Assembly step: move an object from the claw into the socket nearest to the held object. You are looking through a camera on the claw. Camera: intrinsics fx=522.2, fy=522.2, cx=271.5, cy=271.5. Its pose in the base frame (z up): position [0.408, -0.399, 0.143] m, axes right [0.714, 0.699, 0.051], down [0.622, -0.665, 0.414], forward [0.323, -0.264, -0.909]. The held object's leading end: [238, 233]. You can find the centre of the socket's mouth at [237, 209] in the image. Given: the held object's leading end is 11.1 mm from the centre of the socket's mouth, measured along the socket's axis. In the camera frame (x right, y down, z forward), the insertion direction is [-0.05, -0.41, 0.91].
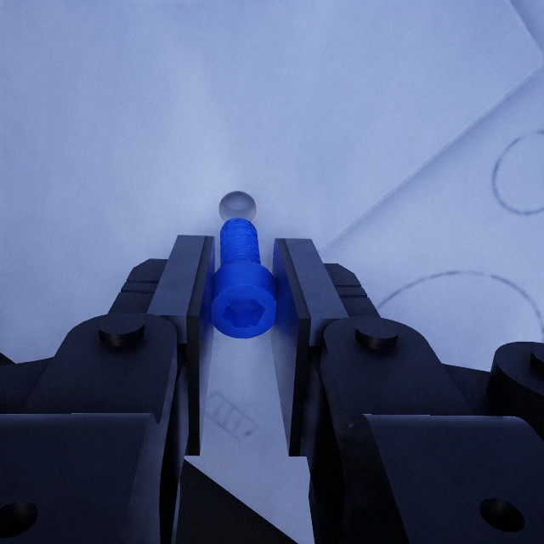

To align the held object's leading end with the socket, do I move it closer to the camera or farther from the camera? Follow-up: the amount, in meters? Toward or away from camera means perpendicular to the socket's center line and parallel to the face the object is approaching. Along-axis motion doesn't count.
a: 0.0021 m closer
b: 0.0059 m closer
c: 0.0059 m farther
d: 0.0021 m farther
a
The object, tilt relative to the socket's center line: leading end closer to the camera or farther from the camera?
closer
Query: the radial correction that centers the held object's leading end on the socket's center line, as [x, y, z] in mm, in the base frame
[-1.6, 1.3, 0.0]
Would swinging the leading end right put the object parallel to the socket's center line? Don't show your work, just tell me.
yes
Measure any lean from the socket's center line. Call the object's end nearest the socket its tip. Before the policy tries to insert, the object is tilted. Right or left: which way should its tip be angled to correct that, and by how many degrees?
Right, 3 degrees
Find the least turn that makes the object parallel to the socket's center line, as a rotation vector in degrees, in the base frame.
[-6, -9, 0]
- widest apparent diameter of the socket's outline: 37 px
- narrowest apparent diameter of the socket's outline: 35 px
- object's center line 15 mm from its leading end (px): [241, 271]
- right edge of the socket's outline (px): [256, 210]
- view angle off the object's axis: 31°
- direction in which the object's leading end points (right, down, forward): [-0.09, -0.58, 0.81]
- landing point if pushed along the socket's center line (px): [239, 217]
